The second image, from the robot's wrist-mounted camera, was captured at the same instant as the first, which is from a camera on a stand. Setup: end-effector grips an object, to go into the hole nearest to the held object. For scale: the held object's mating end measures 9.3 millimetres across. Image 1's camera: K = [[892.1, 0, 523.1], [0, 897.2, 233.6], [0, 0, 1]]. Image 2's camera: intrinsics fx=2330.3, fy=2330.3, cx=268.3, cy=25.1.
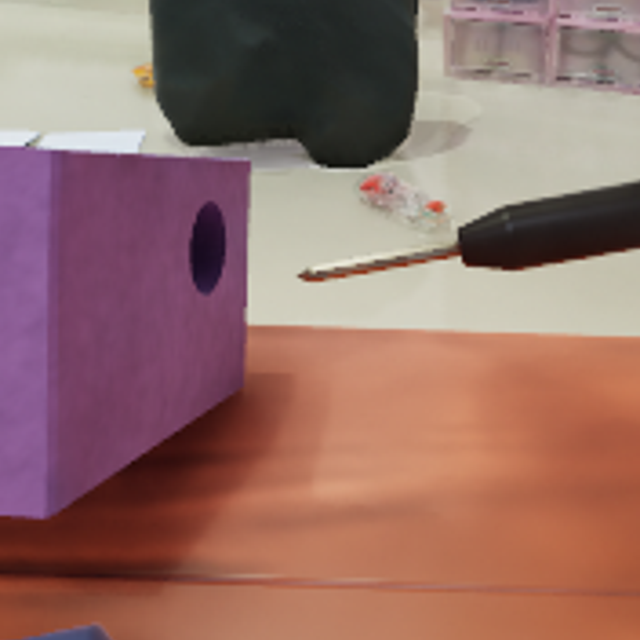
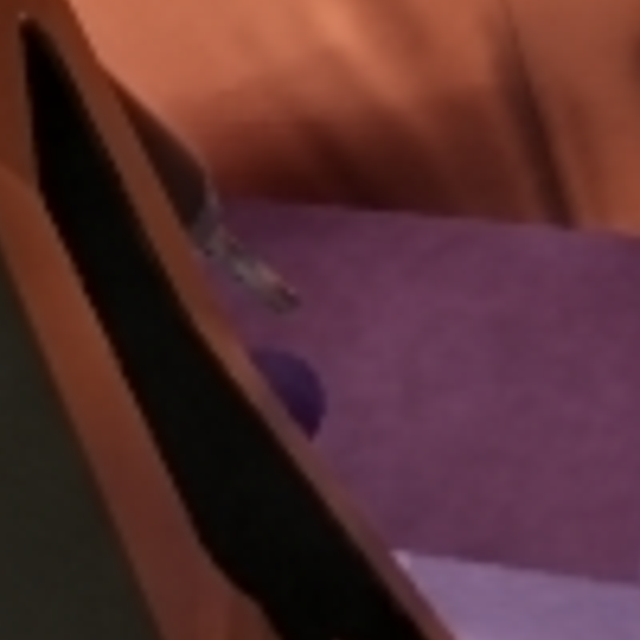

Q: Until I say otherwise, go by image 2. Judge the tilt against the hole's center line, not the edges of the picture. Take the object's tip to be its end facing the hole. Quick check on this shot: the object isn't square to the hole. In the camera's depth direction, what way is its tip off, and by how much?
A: Away from the camera, 6°

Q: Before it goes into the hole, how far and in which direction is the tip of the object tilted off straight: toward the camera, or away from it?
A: 6° away from the camera

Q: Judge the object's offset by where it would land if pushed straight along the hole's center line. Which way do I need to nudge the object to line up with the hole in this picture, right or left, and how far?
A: Left, 7 mm

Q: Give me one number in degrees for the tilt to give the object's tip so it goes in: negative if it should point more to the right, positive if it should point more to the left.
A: +14°
